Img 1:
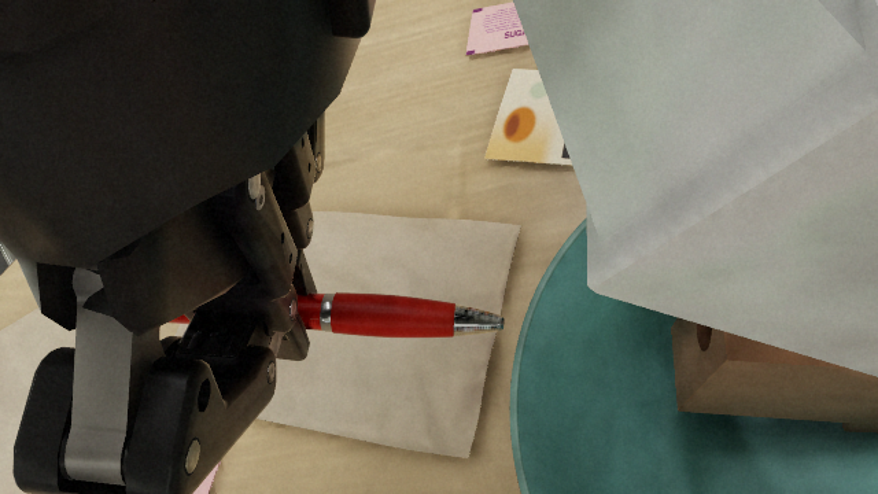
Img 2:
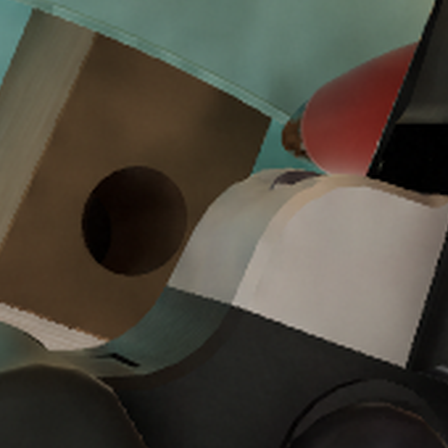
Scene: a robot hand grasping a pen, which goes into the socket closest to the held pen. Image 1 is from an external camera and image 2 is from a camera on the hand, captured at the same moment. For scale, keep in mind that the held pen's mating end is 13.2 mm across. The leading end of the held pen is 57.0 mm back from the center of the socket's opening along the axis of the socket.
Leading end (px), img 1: (504, 323)
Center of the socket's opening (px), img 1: (704, 325)
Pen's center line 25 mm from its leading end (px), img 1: (422, 318)
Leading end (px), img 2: (298, 137)
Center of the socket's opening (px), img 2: (135, 220)
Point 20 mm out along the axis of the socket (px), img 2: (179, 211)
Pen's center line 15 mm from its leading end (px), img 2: (347, 127)
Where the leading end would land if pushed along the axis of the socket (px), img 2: (151, 176)
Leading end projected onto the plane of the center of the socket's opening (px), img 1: (698, 334)

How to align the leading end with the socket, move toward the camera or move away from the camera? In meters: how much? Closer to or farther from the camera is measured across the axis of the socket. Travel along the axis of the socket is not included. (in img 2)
0.0032 m toward

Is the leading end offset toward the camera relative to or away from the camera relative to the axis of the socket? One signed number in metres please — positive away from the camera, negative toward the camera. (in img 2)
0.0032

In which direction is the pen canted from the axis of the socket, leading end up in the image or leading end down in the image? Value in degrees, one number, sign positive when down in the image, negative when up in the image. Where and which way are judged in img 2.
-1

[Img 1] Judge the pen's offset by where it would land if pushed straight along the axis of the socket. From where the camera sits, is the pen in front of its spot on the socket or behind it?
behind

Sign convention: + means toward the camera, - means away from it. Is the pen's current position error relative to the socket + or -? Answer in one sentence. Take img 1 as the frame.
The error is -.
